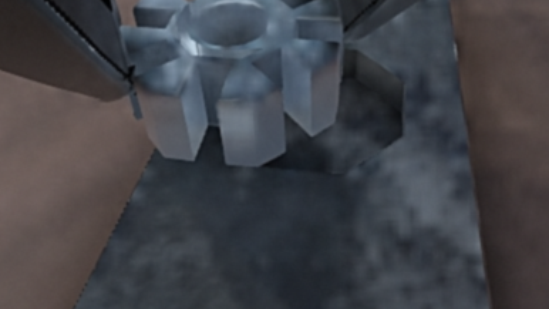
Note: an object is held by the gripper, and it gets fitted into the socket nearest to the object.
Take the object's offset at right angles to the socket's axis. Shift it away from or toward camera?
Away
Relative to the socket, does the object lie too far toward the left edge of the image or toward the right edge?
It lies too far toward the left edge.
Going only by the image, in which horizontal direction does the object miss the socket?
Leftward
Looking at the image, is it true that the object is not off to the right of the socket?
Yes
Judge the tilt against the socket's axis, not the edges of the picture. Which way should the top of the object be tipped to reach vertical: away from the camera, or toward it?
away
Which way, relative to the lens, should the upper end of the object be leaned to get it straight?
Away from the lens
